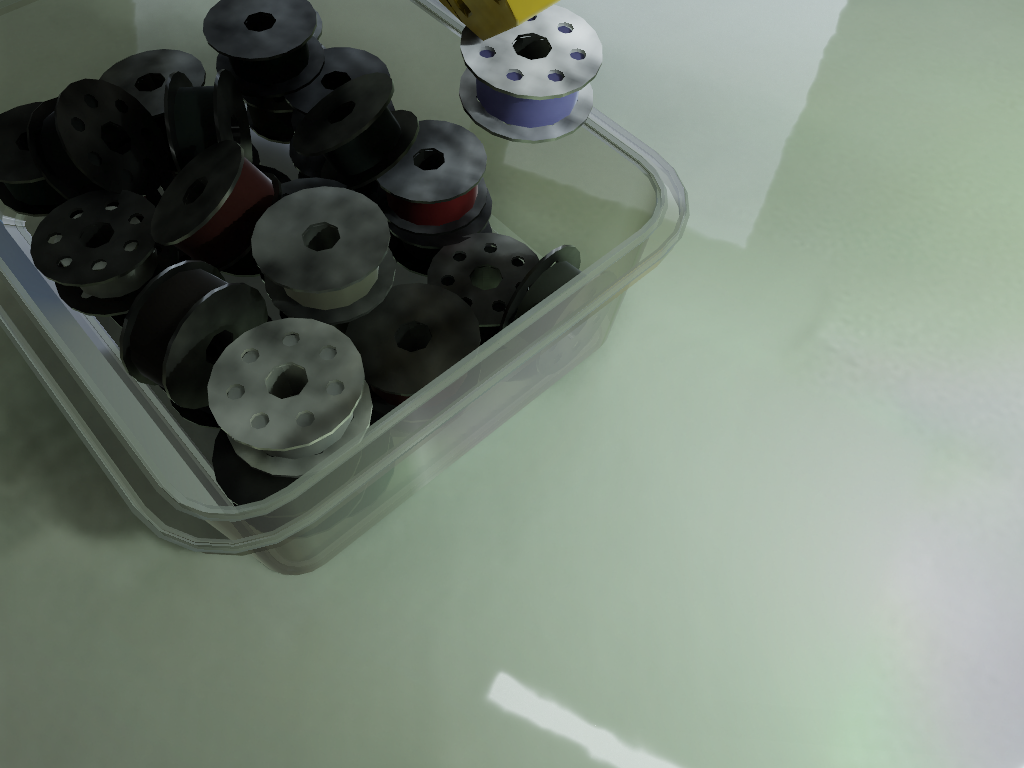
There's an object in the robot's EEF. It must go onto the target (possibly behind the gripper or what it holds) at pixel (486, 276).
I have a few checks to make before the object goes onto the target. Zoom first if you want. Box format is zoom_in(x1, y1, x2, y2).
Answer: zoom_in(250, 0, 750, 500)
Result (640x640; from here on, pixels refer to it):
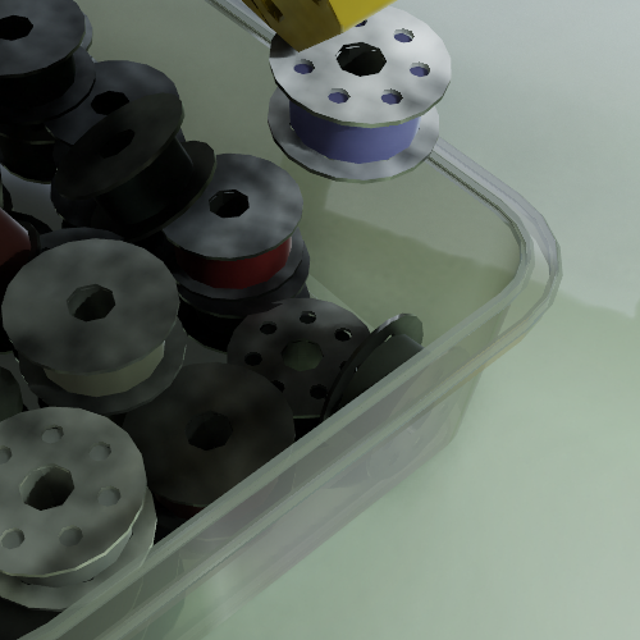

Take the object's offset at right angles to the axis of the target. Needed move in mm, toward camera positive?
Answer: 13 mm

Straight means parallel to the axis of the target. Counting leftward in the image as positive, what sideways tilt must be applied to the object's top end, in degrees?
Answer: 3°

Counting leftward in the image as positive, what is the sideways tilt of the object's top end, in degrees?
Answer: -3°

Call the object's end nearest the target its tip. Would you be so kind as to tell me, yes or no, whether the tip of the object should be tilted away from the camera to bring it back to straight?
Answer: No
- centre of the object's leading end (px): (353, 120)
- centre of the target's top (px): (302, 354)
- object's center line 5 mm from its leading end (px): (357, 86)
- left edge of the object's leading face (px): (267, 114)
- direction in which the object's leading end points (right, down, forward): [-0.08, 0.48, 0.87]
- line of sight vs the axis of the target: 39°
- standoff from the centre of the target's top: 28 mm
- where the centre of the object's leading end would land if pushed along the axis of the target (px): (346, 283)
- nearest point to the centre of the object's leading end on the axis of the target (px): (300, 196)
